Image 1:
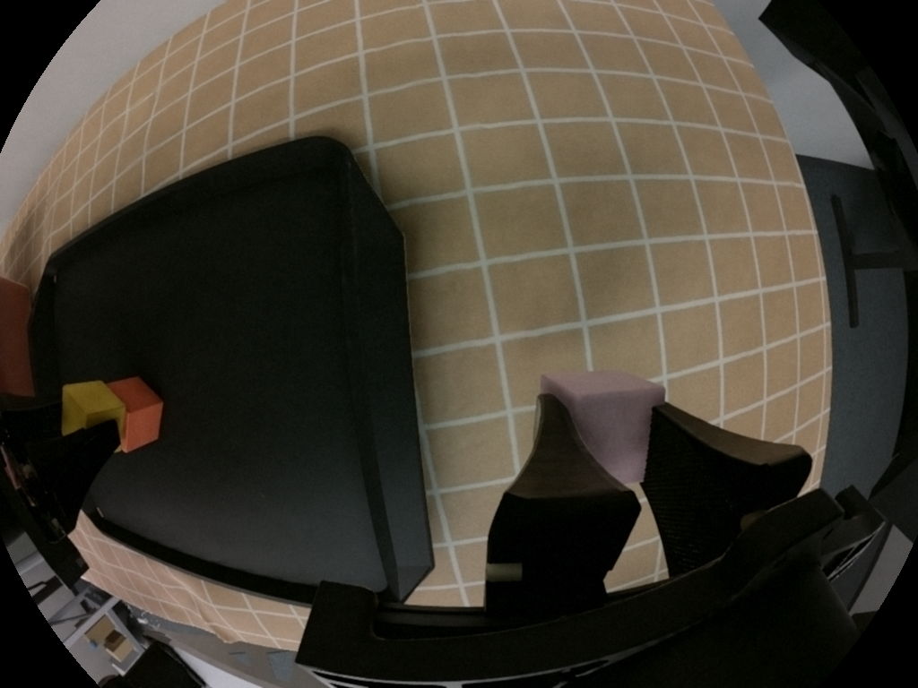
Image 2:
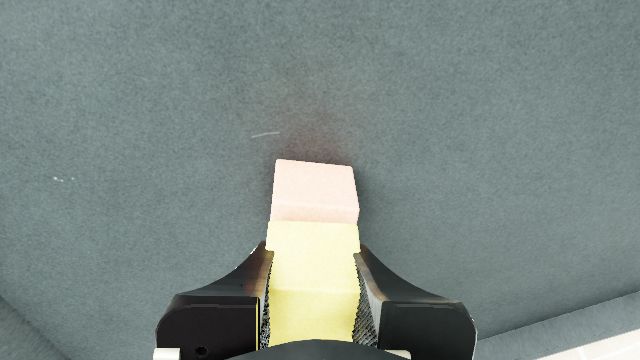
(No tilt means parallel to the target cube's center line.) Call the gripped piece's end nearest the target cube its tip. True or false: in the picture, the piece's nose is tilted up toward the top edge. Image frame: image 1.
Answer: False
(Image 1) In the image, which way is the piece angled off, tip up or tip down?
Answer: Tip down
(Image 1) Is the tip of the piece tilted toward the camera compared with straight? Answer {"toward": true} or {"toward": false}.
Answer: {"toward": false}
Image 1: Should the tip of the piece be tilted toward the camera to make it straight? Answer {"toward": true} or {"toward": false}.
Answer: {"toward": true}
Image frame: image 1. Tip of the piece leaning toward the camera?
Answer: No
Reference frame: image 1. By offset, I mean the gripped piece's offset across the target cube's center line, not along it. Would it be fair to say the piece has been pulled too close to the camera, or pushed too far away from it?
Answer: pulled
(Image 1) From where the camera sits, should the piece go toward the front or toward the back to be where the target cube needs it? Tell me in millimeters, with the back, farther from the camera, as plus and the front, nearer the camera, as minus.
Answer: +2.4 mm
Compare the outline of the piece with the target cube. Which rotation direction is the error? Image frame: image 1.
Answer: Counterclockwise
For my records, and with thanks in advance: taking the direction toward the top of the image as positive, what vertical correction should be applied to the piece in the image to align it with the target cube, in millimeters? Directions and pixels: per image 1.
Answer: -3.2 mm
